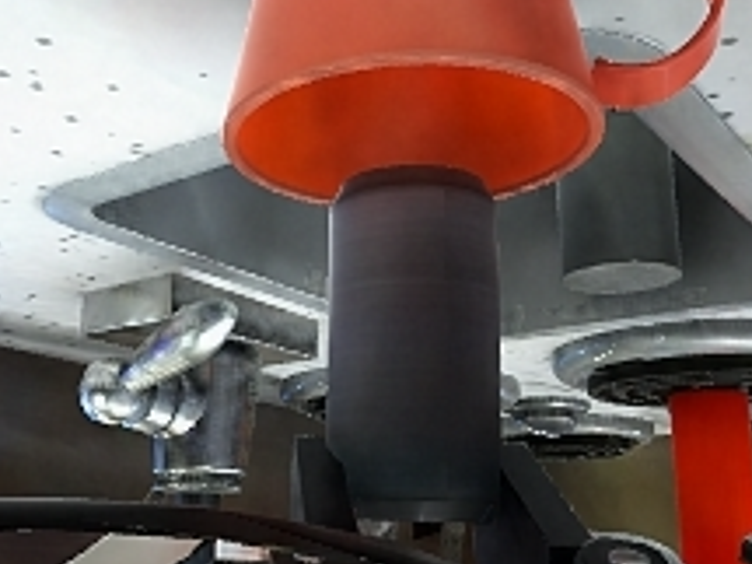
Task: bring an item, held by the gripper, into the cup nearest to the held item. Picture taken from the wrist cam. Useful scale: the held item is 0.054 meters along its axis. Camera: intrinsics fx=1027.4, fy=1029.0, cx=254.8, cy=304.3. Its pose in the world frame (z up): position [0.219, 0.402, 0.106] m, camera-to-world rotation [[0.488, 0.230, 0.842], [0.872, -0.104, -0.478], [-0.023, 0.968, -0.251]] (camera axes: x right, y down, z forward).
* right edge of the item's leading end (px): [488, 186]
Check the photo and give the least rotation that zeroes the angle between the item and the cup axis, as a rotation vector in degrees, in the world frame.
[-2, -2, 0]
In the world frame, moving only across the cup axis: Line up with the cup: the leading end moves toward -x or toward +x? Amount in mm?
10.9 mm -x
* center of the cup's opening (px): [408, 148]
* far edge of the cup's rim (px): [409, 207]
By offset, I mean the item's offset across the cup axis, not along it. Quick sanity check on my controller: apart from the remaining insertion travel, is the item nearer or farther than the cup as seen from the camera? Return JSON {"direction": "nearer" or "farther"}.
{"direction": "farther"}
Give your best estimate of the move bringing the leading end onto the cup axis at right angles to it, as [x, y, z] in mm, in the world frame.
[-10.9, 3.5, 0.0]
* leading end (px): [412, 187]
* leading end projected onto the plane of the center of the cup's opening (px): [412, 175]
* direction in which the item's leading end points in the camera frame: [0.03, -0.98, 0.20]
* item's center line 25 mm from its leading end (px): [412, 336]
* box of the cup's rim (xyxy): [236, 66, 588, 207]
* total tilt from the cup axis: 3 deg
